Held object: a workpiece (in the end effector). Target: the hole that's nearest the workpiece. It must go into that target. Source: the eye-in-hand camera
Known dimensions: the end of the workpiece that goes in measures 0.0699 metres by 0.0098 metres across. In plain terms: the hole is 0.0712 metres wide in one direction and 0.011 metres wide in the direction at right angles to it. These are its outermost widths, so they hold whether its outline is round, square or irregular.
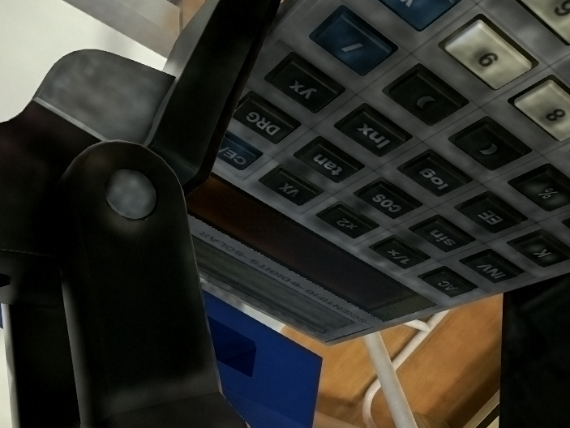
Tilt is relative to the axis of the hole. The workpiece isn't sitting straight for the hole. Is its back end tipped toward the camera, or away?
Toward
